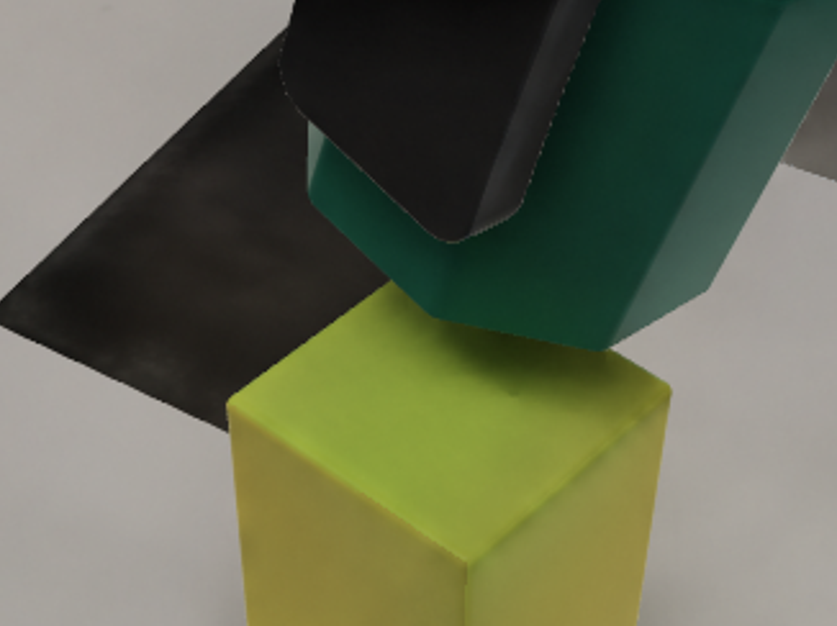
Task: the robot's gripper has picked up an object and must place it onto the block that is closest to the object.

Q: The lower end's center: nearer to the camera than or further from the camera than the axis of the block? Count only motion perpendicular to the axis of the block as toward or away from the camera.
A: Further

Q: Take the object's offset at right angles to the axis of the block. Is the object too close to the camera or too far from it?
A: Too far

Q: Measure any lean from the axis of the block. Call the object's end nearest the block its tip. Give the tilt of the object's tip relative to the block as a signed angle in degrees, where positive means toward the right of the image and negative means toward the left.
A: -15°
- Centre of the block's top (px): (452, 390)
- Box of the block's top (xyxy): [218, 237, 680, 566]
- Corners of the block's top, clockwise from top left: (218, 398), (439, 237), (680, 383), (467, 566)
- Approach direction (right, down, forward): [-0.06, 0.62, 0.78]
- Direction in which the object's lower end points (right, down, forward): [-0.32, 0.54, 0.78]
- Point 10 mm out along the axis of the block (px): (455, 308)
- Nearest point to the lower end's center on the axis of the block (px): (455, 300)
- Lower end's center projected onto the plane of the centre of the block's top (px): (504, 279)
